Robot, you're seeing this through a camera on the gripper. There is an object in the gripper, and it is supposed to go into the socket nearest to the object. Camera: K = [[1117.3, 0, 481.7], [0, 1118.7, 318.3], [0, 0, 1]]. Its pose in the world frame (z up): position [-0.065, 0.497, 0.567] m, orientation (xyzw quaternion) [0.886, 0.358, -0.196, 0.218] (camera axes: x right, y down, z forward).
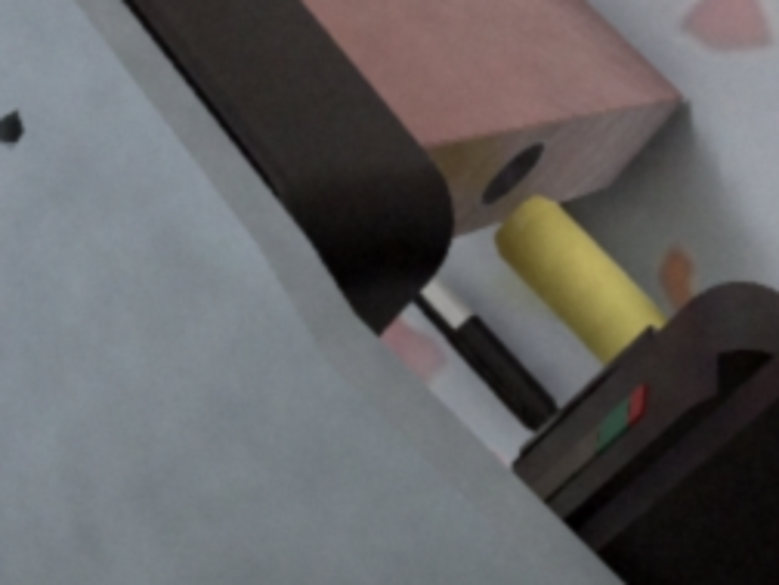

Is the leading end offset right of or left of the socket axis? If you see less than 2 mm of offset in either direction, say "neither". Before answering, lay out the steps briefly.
Leading end at (515, 217), socket at (512, 174)
Gap along the axis ≈ 6.2 mm
Pushed straight in, it lands at (489, 190)
Its miss has a component of 27.7 px left
Scale that way ≈ 6.03 px/mm
Offset = 27.7 / 6.03 = 4.6 mm
Answer: Left
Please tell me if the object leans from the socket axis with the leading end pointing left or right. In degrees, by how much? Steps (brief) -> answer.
Leading end at (515, 217)
20 mm back along its center line: (599, 304)
If it were straight, that would be at (598, 304)
The difference has a component of 0.5 px right
At about 6.19 px/mm, that's 0.5 / 6.19 = 0.1 mm
Its tail end leans asin(0.1 / 20) = 0° that way
Answer: 0°
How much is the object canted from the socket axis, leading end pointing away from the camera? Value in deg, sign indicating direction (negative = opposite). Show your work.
If it were straight, the object would be seen about 76° from end-on
It's seen about 81° from end-on
Its tail end leans 81 - 76 = 5° away from the camera, so its leading end points towards the camera
Answer: -5
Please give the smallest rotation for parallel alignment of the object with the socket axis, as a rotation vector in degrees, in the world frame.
[0, -4, 2]
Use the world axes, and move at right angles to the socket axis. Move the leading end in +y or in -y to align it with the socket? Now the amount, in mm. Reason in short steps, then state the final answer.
Move right ≈ 4.6 mm, along [0.00, 0.89, -0.45]
Move away from the camera ≈ 2.7 mm, along [0.00, -0.45, -0.89]
y: 4.6 × 0.89 + 2.7 × -0.45 = 2.9 mm
Answer: +y, 2.9 mm
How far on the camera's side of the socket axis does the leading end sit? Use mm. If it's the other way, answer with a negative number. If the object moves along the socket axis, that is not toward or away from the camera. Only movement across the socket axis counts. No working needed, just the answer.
+2.7
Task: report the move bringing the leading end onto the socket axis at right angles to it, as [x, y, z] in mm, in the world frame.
[0.0, 2.9, -4.5]
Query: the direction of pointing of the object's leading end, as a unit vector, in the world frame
[-1.00, 0.03, 0.07]
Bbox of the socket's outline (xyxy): [481, 142, 544, 204]
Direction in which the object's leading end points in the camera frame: [-0.68, -0.72, 0.11]
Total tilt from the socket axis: 5°
